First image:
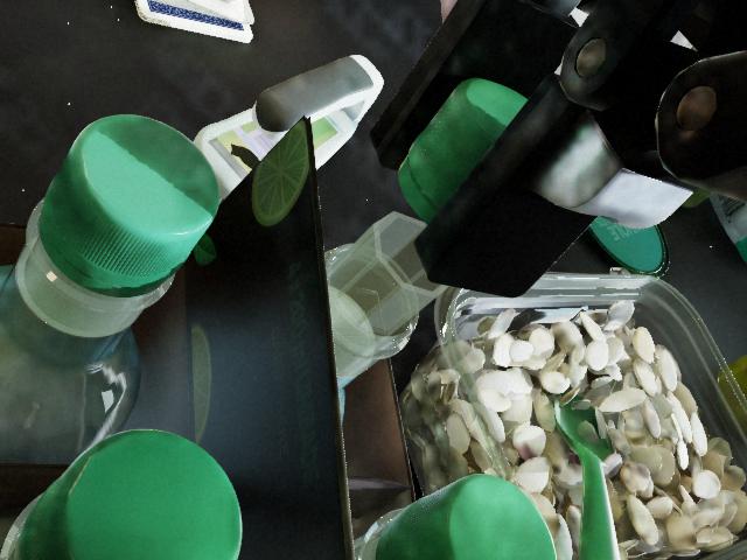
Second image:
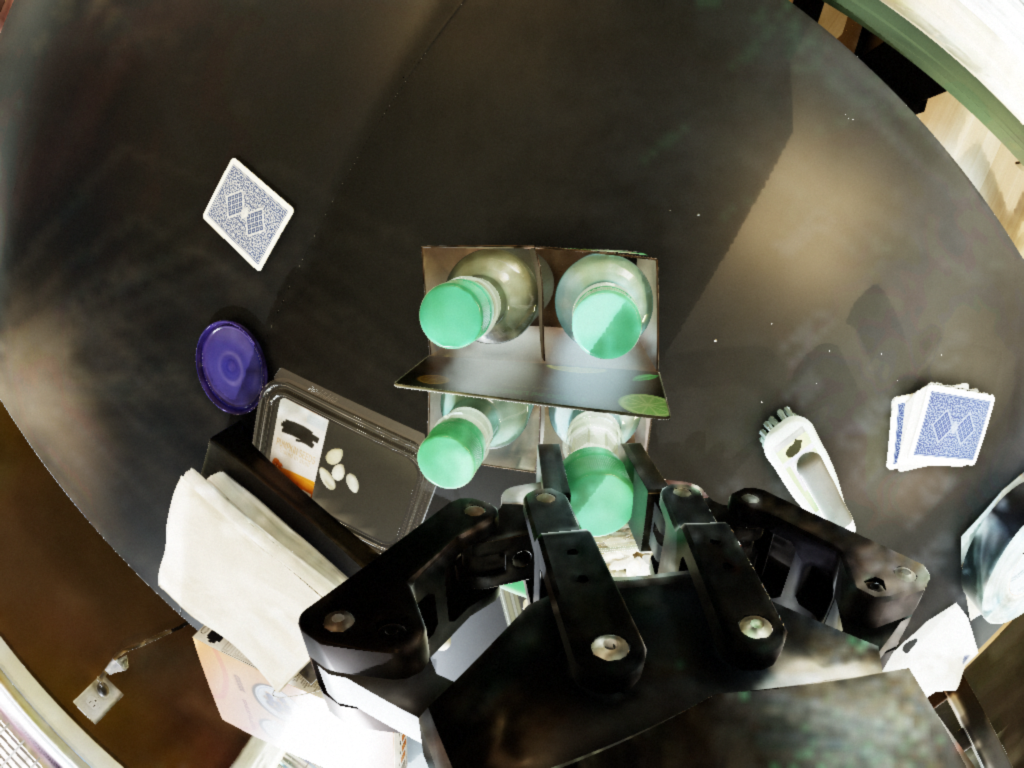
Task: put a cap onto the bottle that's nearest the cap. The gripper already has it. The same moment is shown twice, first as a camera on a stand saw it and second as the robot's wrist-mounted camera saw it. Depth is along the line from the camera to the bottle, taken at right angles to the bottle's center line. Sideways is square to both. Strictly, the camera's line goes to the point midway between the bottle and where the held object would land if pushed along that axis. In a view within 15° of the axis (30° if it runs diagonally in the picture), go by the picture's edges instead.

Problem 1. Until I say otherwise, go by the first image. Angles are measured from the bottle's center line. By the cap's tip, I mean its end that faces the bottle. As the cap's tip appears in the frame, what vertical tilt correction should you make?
Tip tilted up
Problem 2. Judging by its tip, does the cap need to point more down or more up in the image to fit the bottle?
up
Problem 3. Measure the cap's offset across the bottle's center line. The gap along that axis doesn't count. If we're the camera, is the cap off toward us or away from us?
toward us
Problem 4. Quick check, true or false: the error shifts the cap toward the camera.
True
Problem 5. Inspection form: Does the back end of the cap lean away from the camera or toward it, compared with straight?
The back end leans 5° away from the camera.
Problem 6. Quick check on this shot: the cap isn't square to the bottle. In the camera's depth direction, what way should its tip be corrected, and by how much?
Away from the camera, 5°
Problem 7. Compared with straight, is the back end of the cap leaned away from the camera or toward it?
Away from the camera
